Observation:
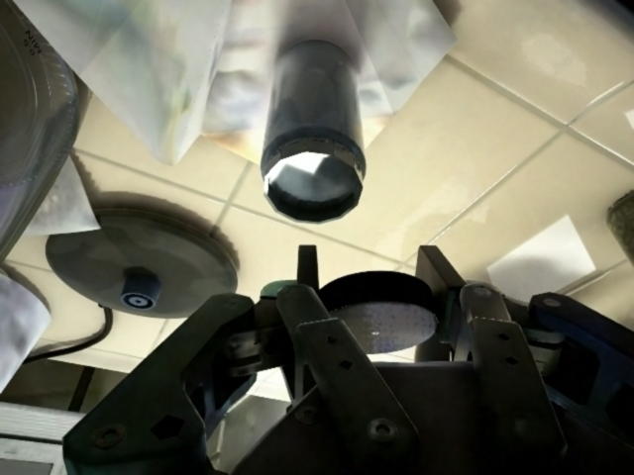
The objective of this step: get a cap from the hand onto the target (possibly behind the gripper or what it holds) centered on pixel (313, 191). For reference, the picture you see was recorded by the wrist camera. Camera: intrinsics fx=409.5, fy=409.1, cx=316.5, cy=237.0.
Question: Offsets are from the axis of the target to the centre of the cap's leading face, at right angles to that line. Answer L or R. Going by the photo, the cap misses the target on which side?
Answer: R
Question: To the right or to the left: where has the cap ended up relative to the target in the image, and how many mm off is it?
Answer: To the right, 20.6 mm
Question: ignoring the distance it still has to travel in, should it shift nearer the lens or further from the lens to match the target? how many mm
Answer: nearer the lens, 24.5 mm
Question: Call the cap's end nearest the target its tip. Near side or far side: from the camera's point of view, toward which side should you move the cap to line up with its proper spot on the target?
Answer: Near side
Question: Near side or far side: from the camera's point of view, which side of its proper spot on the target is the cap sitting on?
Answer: Far side
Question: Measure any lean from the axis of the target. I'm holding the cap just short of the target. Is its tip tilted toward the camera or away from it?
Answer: Toward the camera.
